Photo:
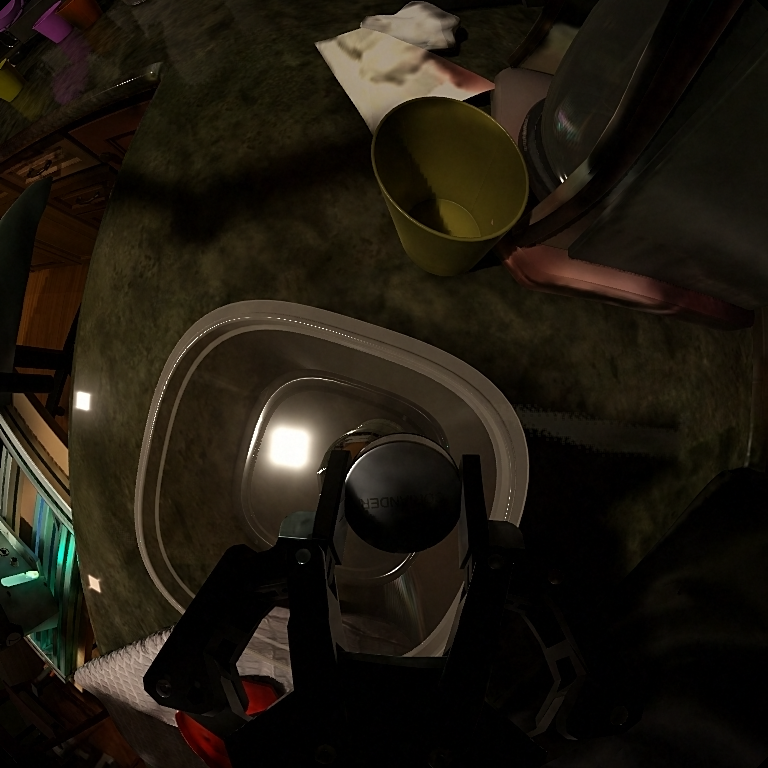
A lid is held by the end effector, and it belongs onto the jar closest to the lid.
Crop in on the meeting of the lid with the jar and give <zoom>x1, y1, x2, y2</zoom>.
<zoom>270, 330, 560, 620</zoom>
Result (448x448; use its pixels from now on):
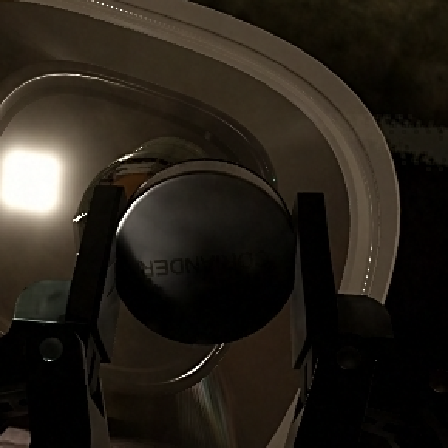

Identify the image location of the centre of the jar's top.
(140, 235)

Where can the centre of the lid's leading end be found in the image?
(205, 244)

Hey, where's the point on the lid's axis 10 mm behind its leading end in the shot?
(204, 257)

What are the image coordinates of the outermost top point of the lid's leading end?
(206, 156)

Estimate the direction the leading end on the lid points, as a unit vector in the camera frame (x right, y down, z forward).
[0.09, -0.03, 1.00]

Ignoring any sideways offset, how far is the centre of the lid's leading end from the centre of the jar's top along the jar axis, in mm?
8.1 mm

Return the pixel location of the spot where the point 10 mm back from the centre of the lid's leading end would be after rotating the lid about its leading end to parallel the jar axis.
(204, 255)

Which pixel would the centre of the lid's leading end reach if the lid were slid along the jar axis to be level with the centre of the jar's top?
(206, 236)

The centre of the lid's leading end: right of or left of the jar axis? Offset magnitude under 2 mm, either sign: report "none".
Right

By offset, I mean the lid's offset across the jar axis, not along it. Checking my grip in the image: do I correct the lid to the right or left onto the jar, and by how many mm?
Left, 17.8 mm
